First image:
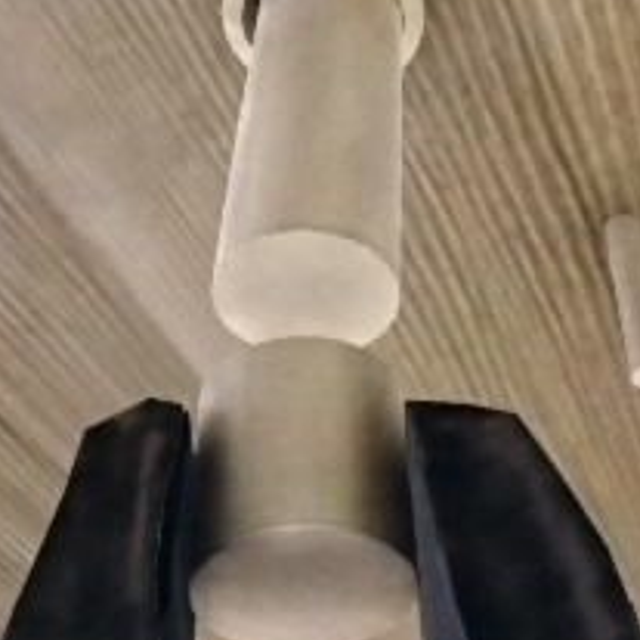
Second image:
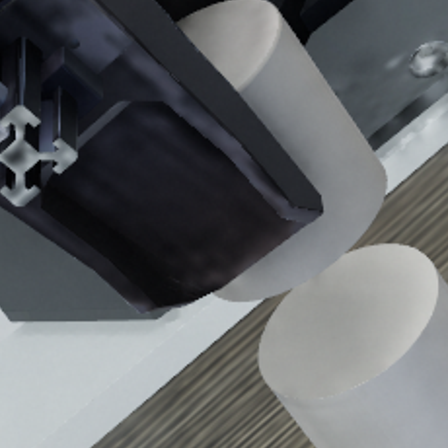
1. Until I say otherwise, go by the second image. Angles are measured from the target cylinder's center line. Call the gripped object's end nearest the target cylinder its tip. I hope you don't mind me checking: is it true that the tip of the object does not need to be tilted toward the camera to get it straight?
Yes

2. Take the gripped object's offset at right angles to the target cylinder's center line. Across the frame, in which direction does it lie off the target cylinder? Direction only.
right

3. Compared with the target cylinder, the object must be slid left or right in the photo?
Left
